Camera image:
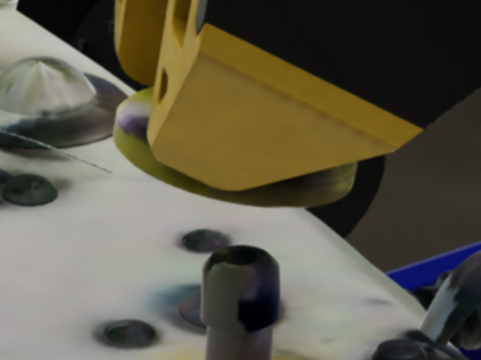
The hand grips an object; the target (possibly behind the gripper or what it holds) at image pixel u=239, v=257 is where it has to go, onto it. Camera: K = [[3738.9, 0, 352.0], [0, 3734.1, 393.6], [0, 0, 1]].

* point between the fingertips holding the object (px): [169, 128]
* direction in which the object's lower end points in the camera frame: [-0.19, 0.88, 0.43]
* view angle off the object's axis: 68°
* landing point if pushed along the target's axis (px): [232, 251]

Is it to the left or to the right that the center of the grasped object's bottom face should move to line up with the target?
right

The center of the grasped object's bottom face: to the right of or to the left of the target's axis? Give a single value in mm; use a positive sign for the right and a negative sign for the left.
-1.1
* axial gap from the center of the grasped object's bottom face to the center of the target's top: 15.3 mm

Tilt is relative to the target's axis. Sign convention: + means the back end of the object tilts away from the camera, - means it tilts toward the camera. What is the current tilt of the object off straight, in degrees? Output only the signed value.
+2

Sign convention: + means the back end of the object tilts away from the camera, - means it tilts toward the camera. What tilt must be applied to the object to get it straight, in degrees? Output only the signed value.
-2
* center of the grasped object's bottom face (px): [232, 160]

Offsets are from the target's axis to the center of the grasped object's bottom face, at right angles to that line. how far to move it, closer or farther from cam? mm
closer, 2.0 mm
